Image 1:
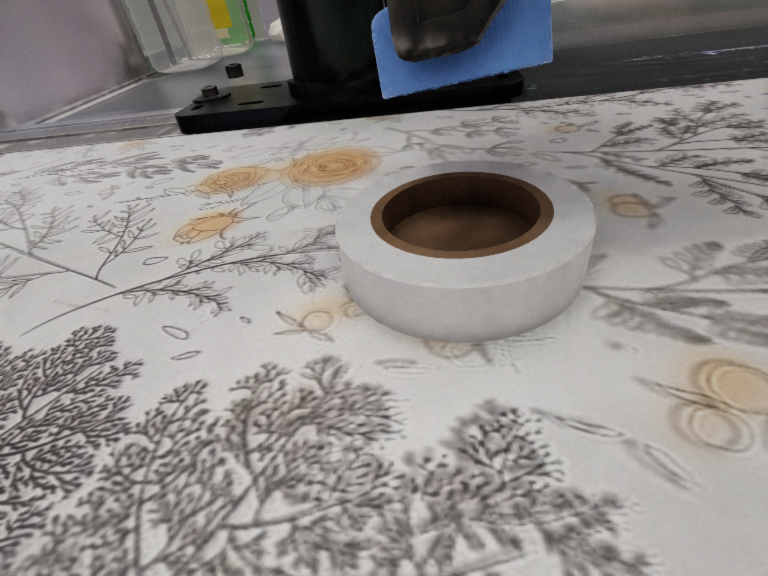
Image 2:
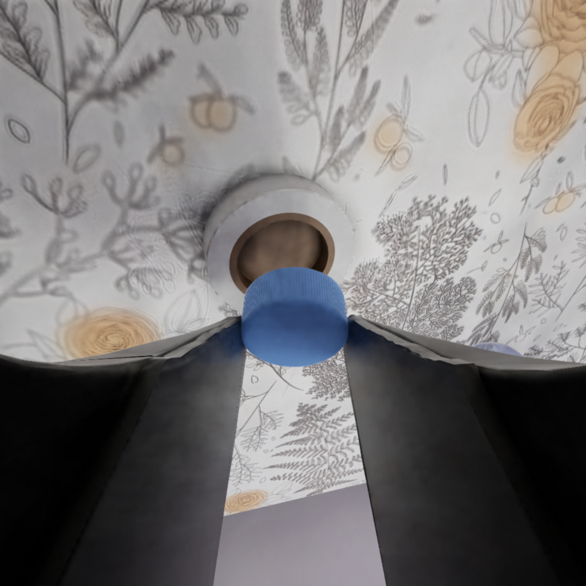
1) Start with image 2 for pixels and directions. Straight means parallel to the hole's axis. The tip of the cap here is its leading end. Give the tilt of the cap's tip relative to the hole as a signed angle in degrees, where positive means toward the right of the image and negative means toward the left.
+14°
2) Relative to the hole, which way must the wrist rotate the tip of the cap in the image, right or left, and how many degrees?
Left, 14 degrees
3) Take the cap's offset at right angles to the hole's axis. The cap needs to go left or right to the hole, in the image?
Right
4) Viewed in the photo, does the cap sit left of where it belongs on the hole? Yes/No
Yes
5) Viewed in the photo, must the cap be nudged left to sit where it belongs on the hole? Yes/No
No
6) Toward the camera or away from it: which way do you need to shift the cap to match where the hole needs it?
Away
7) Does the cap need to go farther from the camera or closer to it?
Farther from the camera, by 2.3 mm.
